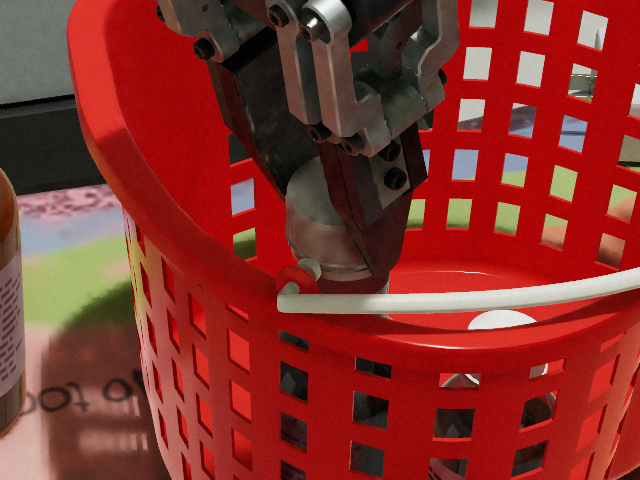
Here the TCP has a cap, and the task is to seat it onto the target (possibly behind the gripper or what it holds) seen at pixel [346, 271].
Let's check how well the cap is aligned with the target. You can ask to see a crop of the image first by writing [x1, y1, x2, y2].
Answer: [260, 180, 430, 350]
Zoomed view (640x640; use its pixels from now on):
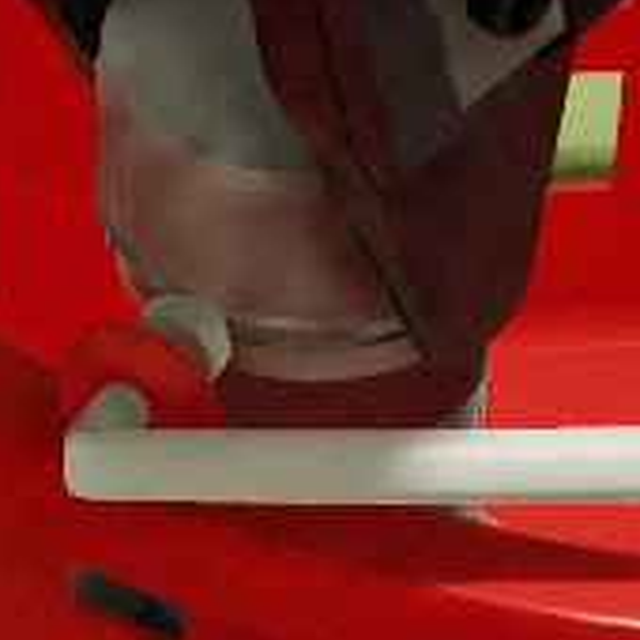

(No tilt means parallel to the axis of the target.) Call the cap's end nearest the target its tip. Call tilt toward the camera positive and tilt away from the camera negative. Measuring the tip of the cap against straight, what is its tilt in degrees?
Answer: -6°

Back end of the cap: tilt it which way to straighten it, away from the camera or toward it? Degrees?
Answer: Away from the camera, 6°

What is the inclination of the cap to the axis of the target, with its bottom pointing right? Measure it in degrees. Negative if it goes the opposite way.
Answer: 6

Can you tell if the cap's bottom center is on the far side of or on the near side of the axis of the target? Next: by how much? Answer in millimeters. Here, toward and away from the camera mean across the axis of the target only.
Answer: Far side, 2.9 mm

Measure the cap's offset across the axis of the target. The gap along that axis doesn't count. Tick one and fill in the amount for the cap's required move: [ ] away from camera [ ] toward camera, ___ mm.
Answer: Toward camera, 2.9 mm
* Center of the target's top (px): (326,343)
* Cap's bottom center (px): (326,235)
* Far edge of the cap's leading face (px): (333,90)
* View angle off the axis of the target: 51 deg
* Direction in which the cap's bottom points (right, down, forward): [0.06, 0.72, 0.69]
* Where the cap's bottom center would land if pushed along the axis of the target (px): (320,316)
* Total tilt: 8 deg
